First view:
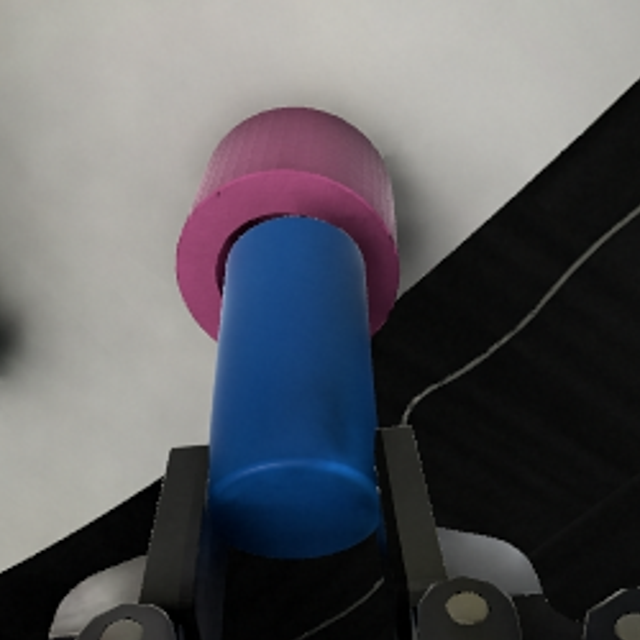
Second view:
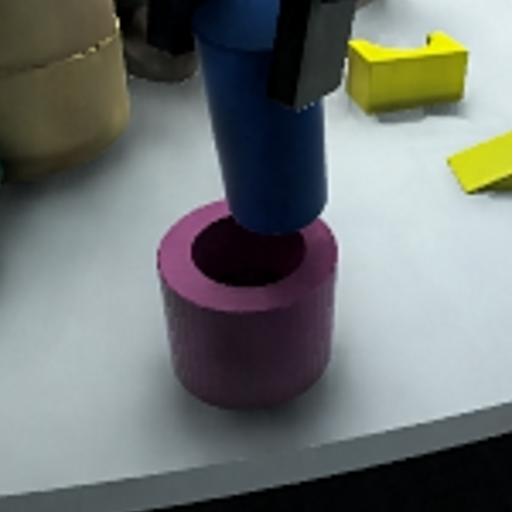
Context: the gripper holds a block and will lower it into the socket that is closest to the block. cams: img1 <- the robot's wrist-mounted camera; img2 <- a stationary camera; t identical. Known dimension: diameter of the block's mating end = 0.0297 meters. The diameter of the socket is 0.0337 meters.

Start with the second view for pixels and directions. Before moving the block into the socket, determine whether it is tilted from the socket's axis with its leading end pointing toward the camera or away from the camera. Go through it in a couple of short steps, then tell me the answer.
If it were straight, the block would be seen about 54° from end-on
It's seen about 43° from end-on
Its rear end leans 54 - 43 = 11° toward the camera, so its leading end points away from the camera
Answer: Away
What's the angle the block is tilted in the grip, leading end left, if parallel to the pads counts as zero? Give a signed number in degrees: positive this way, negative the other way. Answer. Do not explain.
-3
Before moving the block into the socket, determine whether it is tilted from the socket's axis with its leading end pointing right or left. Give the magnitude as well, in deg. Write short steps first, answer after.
Leading end at [277, 198]
50 mm back along its center line: [262, 55]
If it were straight, that would be at [277, 37]
The difference has a component of 15.9 px left
At about 4.14 px/mm, that's 15.9 / 4.14 = 3.8 mm
Its rear end leans asin(3.8 / 50) = 4° that way, so its leading end points right
Answer: 4° right
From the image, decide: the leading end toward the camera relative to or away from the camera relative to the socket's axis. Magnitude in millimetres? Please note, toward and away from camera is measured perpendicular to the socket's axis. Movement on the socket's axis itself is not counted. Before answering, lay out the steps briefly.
The second view: leading end at [277, 198], socket at [249, 247]
The first view: leading end at [295, 270], socket at [287, 278]
Let g be the gap along the axis, d the offset away from the second view's camera, and s the offset to the right in the second view
s ≈ 8.6 mm
In the second view it looks 13.9 mm out along the axis: 0.76 g + 0.65 d - 0.02 s = 13.9
In the first view it looks -2.0 mm out along the axis: 0.5 g - 0.58 d - 0.65 s = -2.0
Solving: g = 13.7 mm, d = 5.6 mm
Answer: 5.6 mm away
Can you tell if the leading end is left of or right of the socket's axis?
Right
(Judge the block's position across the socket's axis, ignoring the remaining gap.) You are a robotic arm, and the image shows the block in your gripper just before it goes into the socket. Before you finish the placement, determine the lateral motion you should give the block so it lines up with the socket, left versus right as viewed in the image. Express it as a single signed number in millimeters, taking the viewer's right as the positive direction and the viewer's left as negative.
-8.6 mm
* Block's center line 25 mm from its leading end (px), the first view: [296, 355]
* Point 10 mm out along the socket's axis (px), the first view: [284, 300]
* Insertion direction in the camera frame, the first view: [0.02, -0.61, 0.79]
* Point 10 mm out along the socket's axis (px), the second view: [248, 221]
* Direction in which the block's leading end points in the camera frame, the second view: [-0.02, 0.70, 0.71]
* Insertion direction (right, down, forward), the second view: [-0.07, 0.82, 0.56]
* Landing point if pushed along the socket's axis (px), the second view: [278, 234]
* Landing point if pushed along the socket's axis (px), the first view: [299, 240]
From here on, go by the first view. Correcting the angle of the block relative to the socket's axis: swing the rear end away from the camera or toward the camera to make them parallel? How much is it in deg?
10° toward
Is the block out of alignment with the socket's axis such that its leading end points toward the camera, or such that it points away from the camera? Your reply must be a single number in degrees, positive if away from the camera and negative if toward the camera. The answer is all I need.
-10
